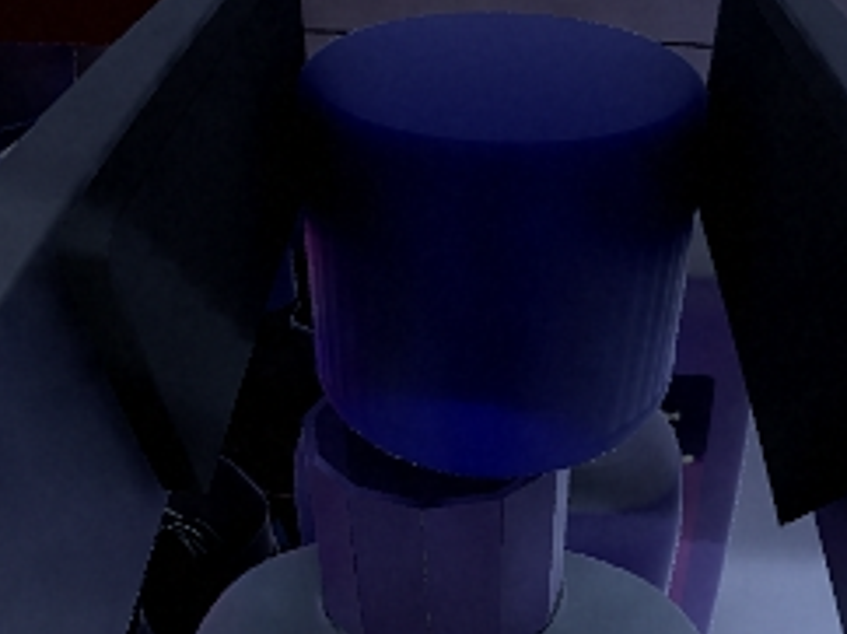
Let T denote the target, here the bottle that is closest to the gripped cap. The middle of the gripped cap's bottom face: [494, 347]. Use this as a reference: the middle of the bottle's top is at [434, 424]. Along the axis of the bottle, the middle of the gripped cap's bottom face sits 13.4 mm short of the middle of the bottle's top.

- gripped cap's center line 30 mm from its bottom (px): [502, 91]
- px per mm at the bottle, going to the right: 8.2
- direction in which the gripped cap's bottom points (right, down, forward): [-0.03, 0.92, 0.40]
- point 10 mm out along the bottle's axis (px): [432, 354]
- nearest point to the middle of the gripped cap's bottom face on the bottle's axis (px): [431, 328]
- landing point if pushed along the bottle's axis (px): [493, 446]

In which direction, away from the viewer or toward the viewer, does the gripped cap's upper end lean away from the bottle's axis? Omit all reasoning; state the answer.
toward

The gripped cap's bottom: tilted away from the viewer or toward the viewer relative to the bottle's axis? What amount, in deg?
away, 11°

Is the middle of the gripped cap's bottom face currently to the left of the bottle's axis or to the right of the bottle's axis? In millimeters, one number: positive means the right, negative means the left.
7.1

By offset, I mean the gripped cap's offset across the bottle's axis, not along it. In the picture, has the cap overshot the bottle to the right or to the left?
It has overshot to the right.

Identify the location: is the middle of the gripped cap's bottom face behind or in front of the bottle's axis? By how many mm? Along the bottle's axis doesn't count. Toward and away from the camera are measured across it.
in front, 4.7 mm

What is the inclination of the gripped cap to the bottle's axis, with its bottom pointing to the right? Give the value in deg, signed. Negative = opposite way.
0
